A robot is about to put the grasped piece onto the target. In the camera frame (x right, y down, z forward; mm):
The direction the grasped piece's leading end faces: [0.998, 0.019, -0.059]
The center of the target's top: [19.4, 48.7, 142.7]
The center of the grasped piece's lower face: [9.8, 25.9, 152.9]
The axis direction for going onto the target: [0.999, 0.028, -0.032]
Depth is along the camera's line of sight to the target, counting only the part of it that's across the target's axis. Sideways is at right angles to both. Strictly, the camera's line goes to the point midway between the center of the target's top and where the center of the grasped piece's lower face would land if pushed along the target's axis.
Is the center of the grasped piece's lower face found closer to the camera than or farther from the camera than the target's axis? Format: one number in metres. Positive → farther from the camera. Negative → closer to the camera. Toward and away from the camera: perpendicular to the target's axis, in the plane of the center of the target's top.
0.0042
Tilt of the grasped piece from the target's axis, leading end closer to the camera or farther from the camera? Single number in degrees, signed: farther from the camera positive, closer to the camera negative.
-2
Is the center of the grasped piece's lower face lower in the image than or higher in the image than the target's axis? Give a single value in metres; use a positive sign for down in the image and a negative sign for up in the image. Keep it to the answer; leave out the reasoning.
-0.0242
